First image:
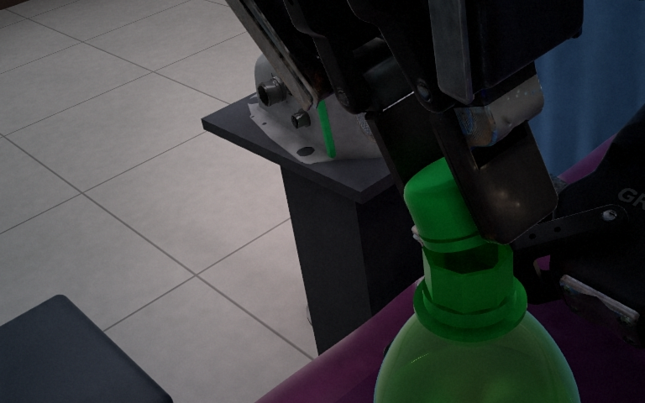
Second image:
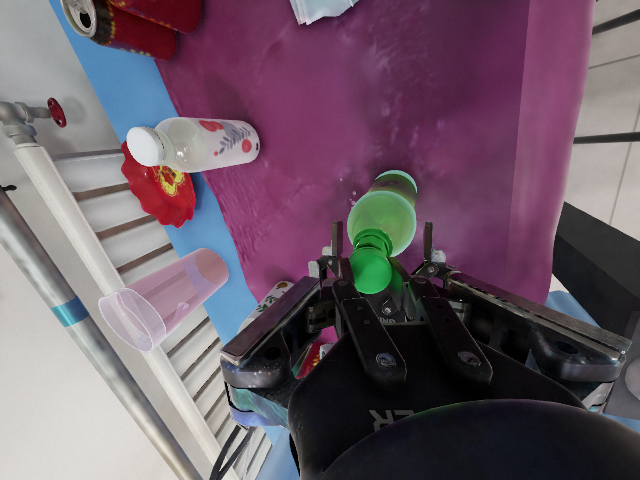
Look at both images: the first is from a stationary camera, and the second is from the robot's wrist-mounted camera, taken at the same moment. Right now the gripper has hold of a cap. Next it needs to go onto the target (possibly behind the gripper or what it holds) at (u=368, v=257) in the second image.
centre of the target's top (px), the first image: (466, 249)
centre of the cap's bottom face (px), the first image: (474, 222)
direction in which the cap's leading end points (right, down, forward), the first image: [0.41, 0.86, 0.31]
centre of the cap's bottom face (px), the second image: (366, 265)
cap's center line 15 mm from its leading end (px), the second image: (370, 275)
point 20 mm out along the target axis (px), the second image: (362, 271)
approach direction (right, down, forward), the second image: [0.36, -0.42, 0.83]
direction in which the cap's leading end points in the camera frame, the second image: [0.03, -0.31, 0.95]
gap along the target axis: 7.2 mm
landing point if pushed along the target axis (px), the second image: (368, 260)
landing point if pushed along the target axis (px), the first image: (474, 243)
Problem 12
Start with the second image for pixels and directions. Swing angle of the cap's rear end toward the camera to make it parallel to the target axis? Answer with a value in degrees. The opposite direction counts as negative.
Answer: -13
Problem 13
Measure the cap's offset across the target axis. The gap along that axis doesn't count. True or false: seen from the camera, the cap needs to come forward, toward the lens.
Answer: True
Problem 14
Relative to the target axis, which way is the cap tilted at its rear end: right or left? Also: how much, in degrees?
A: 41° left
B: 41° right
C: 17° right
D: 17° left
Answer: C
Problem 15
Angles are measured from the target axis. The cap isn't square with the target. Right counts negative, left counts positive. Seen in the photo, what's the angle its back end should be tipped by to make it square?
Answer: 17°
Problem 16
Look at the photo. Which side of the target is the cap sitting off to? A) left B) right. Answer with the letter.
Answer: B
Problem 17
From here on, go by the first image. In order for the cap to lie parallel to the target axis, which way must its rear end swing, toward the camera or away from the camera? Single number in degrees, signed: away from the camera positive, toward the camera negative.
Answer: -10
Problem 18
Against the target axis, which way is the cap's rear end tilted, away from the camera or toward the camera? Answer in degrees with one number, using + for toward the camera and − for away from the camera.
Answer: -10
